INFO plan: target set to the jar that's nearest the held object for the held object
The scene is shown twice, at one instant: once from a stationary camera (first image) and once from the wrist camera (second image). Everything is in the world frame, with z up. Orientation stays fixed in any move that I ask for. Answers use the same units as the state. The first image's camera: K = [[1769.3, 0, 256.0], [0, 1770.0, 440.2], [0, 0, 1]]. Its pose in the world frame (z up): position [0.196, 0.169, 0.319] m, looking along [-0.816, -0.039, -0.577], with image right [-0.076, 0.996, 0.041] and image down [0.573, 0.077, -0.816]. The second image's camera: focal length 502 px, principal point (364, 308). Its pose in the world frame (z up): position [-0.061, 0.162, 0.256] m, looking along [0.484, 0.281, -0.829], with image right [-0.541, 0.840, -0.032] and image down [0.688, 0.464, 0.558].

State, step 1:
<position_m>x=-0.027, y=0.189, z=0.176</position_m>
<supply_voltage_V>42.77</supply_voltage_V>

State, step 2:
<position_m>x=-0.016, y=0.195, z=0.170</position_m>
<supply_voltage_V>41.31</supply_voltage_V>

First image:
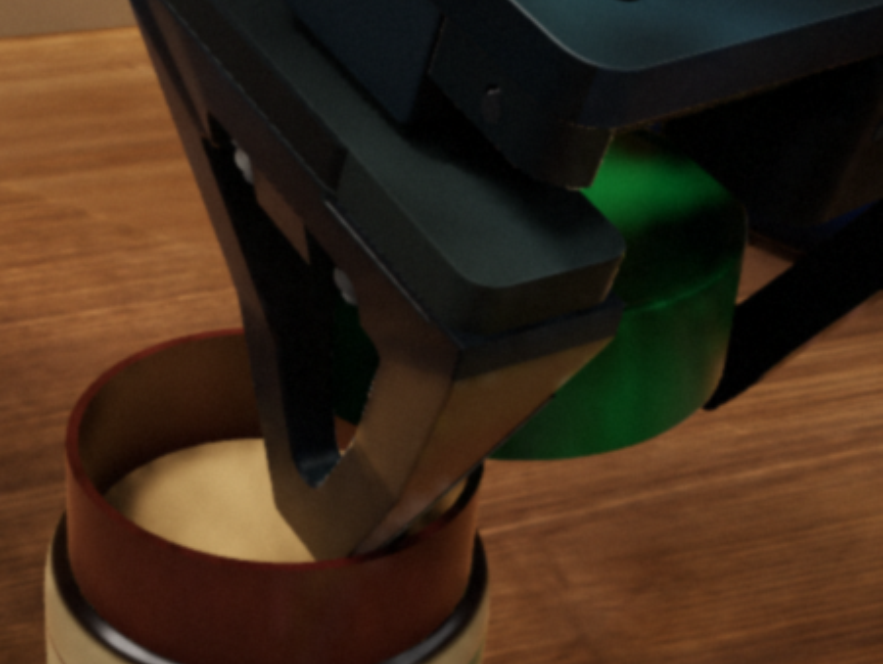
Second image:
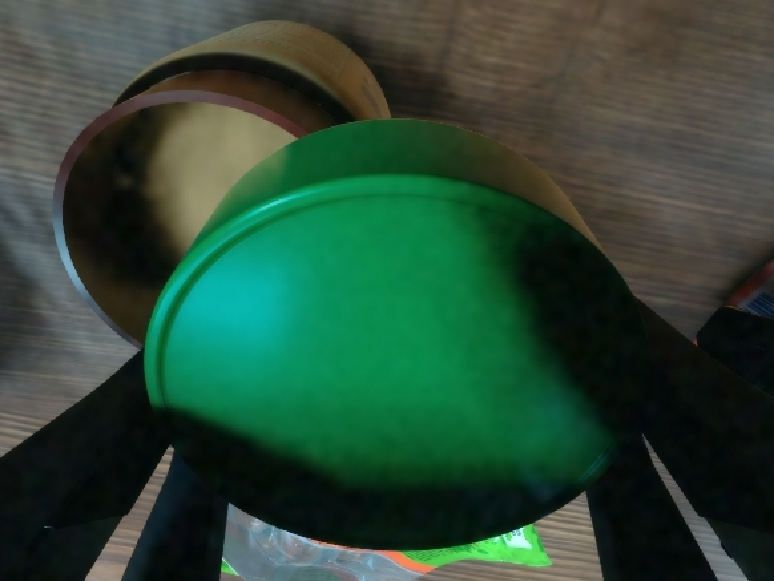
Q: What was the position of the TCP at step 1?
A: x=-0.027, y=0.189, z=0.176

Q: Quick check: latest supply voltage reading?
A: 41.31 V

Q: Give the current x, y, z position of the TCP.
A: x=-0.016, y=0.195, z=0.170
